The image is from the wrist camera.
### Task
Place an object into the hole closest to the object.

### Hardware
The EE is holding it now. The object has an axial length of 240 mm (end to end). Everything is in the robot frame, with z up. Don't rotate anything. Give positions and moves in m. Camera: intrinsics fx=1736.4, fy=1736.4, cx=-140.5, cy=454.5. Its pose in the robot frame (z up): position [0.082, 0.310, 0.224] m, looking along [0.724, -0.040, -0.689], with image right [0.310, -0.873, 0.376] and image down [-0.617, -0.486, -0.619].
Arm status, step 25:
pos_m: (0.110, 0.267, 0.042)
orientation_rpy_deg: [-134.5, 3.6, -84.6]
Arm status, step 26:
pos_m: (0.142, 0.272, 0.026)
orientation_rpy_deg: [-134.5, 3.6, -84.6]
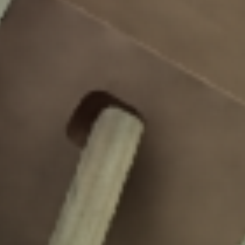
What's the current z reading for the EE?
0.026 m

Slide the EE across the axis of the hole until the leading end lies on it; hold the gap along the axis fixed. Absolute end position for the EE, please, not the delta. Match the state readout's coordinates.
(0.142, 0.274, 0.022)

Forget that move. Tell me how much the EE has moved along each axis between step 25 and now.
(0.032, 0.005, -0.016)

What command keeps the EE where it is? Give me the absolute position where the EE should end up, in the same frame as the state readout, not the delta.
(0.142, 0.272, 0.026)
